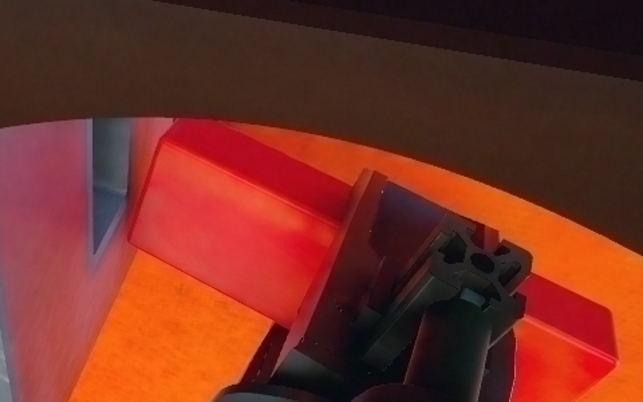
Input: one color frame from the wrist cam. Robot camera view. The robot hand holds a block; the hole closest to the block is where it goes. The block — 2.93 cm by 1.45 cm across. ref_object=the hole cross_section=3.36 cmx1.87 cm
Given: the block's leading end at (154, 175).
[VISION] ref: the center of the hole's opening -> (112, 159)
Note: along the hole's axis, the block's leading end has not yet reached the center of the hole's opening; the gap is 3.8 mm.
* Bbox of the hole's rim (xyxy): [92, 52, 132, 257]
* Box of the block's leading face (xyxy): [123, 104, 187, 243]
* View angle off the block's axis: 79.5°
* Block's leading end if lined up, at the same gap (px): (132, 164)
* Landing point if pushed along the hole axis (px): (137, 171)
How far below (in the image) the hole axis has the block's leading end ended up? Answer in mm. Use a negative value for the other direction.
1.0
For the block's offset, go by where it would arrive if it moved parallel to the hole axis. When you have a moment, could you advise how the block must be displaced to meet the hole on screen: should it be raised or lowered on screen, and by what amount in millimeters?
Raised, 1.0 mm
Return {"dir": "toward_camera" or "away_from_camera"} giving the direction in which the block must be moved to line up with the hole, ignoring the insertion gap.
{"dir": "toward_camera"}
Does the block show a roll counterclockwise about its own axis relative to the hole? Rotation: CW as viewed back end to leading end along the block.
No
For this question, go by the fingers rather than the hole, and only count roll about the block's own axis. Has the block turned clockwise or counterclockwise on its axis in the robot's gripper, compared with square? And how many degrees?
7.6° clockwise
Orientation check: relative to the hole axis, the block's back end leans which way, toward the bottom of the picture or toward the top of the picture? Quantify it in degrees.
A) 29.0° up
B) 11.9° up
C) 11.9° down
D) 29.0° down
C
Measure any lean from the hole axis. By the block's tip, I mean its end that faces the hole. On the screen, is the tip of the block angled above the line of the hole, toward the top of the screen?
Yes
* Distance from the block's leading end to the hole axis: 22.4 mm
